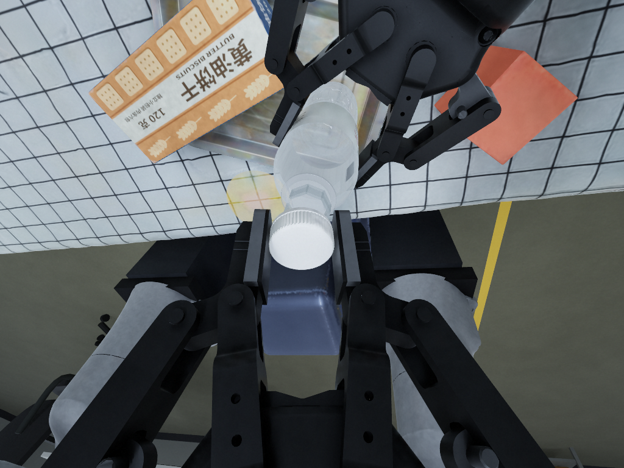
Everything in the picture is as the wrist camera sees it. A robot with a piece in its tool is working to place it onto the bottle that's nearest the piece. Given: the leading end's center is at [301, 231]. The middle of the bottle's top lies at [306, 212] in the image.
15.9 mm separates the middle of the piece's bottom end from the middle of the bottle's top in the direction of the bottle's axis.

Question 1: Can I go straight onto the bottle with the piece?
Not yet. Tilt the piece's back end 9° left and 2° toward the camera, pivoting on its leading end. Then guide it straight on.
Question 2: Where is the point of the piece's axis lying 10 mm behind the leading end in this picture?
[301, 246]
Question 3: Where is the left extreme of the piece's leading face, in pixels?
[271, 227]
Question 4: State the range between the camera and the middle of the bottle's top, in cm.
14.3 cm
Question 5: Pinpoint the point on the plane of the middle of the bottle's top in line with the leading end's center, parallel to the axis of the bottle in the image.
[306, 213]
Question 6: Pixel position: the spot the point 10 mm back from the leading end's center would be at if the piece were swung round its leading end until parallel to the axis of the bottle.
[298, 245]
